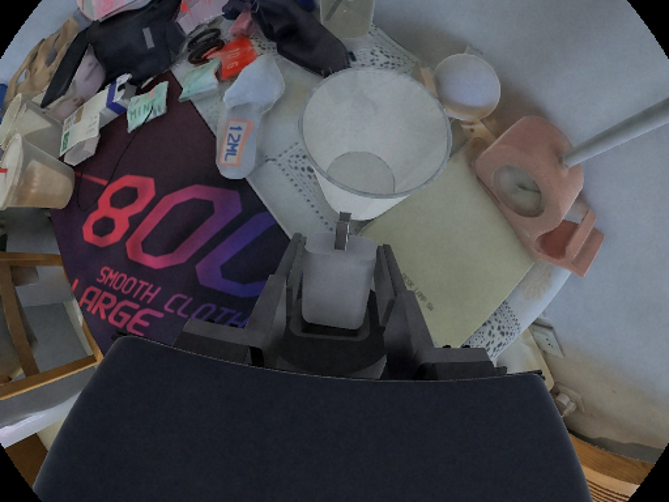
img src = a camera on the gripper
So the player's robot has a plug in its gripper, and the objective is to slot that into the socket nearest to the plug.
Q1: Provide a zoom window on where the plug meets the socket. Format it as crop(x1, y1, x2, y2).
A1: crop(230, 170, 440, 380)
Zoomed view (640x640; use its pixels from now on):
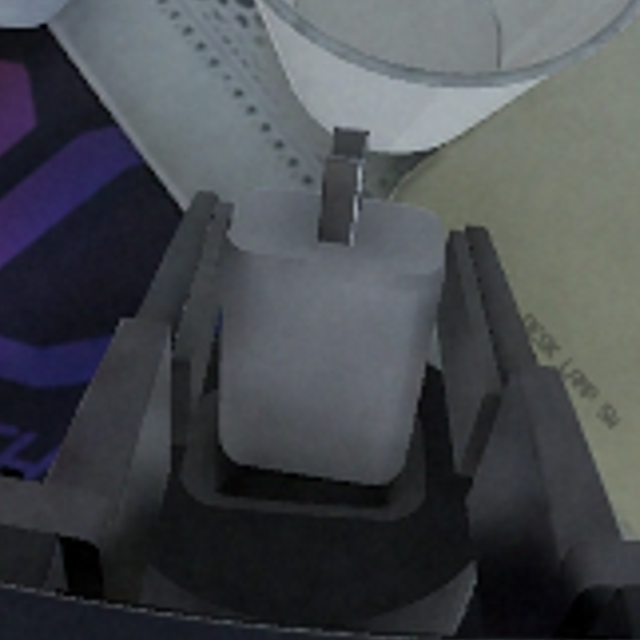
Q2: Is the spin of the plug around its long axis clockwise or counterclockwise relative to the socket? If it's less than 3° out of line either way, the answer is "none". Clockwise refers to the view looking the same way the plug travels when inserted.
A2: Clockwise
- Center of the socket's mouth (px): [306, 449]
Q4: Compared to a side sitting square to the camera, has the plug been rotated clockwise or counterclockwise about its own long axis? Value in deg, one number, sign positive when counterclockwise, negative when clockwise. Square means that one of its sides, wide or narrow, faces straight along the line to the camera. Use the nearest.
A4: -3
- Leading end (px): [315, 436]
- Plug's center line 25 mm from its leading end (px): [325, 349]
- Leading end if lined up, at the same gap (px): [306, 442]
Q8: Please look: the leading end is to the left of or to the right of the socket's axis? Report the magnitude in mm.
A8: 2 mm right
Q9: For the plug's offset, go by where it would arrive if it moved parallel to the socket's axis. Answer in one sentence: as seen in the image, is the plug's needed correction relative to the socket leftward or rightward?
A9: Its needed correction is leftward.
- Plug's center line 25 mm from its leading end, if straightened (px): [322, 350]
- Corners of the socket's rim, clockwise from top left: [216, 392], [403, 407], [408, 510], [195, 493]
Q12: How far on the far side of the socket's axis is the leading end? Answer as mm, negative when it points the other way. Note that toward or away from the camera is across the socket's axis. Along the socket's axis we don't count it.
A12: 2
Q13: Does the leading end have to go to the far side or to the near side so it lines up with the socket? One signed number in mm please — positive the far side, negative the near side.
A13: -2
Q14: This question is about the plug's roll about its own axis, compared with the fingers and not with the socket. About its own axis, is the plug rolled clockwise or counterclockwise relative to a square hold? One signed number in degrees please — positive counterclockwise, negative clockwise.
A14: -6
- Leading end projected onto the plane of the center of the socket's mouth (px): [314, 443]
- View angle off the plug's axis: 45°
